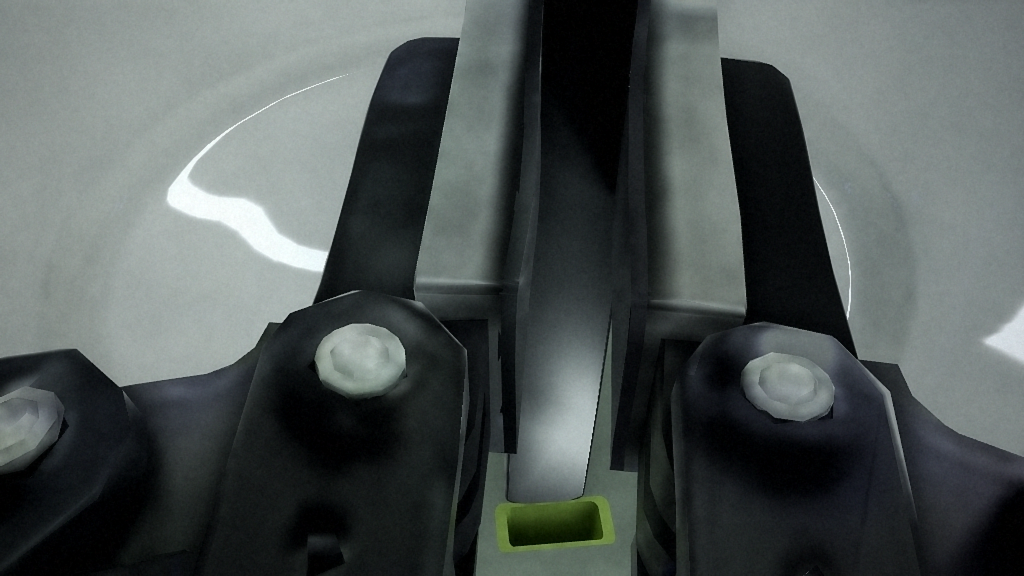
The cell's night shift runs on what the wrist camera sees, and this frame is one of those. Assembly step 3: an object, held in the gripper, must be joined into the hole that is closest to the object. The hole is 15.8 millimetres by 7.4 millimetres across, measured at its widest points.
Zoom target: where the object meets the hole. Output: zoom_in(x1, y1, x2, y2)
zoom_in(420, 216, 780, 576)
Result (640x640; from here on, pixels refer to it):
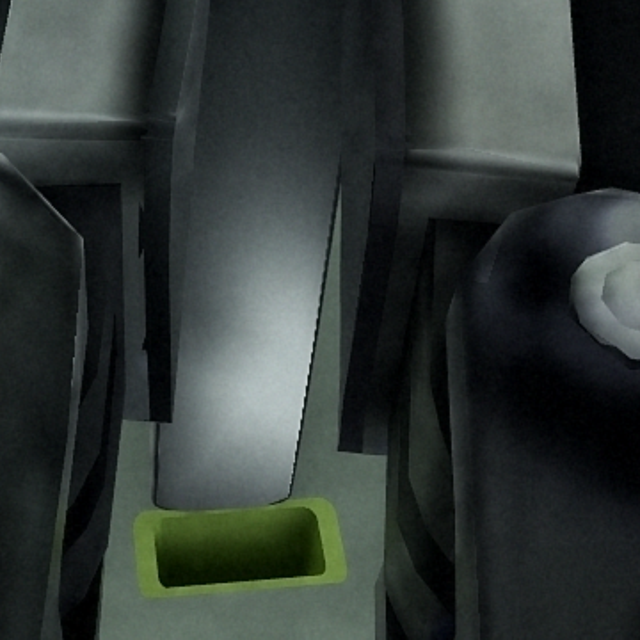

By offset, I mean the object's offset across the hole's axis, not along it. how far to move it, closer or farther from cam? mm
farther, 9.5 mm

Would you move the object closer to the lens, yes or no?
No

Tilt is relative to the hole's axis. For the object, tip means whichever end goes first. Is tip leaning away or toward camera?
toward

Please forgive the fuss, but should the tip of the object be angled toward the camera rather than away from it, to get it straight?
No

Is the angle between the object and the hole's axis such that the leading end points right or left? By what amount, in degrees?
left, 1°

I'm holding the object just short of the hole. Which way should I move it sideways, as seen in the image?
Right.

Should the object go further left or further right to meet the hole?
right
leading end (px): (219, 493)
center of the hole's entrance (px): (238, 546)
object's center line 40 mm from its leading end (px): (255, 110)
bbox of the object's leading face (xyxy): [147, 474, 291, 513]
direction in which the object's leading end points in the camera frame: [-0.03, 0.76, 0.65]
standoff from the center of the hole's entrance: 23.7 mm
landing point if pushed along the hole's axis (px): (210, 637)
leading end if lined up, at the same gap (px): (251, 398)
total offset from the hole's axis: 9.7 mm
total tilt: 4°
